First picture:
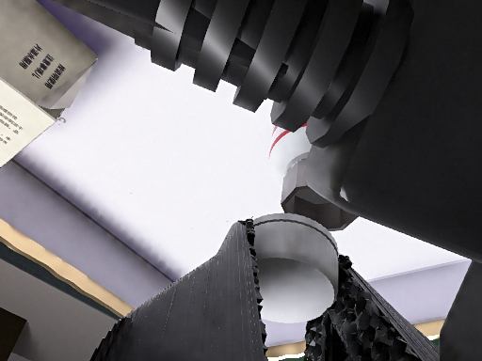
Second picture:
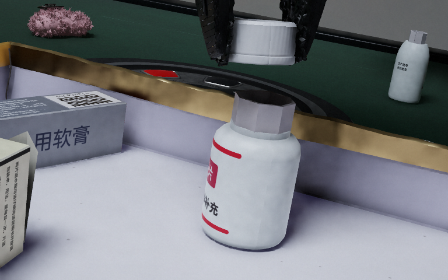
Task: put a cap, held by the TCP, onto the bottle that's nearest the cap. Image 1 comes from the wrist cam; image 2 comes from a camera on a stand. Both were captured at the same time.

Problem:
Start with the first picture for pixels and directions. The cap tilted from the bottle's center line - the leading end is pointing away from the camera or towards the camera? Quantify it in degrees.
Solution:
Away, 8 deg
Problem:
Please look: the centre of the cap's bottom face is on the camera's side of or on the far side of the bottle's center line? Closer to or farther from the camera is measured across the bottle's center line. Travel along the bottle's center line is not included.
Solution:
Far side
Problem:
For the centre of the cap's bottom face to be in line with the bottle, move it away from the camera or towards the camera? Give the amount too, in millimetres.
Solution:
Towards, 1.2 mm
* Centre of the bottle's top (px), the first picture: (320, 209)
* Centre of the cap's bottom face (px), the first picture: (286, 249)
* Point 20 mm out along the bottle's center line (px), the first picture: (318, 264)
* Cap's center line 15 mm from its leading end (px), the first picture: (281, 291)
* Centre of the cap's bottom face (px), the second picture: (255, 61)
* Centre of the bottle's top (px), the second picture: (265, 97)
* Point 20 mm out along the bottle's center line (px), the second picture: (273, 47)
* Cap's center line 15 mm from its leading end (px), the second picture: (258, 21)
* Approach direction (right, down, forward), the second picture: [-0.15, 0.94, 0.30]
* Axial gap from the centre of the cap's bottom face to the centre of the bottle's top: 15.1 mm
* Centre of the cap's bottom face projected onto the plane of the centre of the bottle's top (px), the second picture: (249, 99)
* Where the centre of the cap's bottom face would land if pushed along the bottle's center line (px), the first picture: (289, 209)
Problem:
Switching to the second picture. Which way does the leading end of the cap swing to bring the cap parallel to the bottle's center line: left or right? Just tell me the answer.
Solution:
Left
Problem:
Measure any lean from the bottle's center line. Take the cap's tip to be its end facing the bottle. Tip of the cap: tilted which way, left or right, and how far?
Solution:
5° to the right
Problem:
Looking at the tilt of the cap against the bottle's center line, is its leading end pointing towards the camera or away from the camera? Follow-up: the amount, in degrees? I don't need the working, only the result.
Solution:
Towards, 6 deg
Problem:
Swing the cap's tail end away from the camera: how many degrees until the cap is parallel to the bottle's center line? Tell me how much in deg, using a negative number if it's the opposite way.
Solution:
-6
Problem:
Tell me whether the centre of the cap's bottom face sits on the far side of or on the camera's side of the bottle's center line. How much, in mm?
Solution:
Camera's side, 7.1 mm
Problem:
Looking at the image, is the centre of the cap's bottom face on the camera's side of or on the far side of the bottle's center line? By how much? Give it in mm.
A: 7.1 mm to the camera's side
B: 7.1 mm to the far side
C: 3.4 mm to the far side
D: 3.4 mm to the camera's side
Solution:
A
